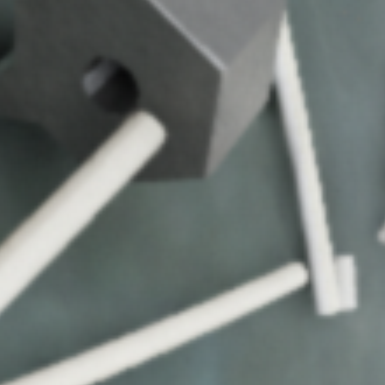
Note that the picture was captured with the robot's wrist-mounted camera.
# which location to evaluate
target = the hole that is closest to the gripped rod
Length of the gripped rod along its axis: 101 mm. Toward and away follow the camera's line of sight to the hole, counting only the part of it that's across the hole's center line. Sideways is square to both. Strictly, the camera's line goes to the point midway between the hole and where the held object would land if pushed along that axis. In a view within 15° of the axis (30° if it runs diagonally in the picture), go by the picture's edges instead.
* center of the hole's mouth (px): (110, 85)
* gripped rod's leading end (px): (148, 128)
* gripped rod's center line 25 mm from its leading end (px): (22, 256)
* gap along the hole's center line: 1.4 mm
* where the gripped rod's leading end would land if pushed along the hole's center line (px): (153, 122)
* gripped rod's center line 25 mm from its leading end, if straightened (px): (41, 244)

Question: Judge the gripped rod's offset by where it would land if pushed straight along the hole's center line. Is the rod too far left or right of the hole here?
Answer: right

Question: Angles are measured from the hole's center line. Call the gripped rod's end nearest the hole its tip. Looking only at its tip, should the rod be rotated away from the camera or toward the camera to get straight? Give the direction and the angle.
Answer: Away from the camera, 11°

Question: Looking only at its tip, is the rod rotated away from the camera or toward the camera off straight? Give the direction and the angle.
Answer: Toward the camera, 11°

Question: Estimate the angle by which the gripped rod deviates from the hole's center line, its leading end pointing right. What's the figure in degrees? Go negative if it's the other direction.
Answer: 1
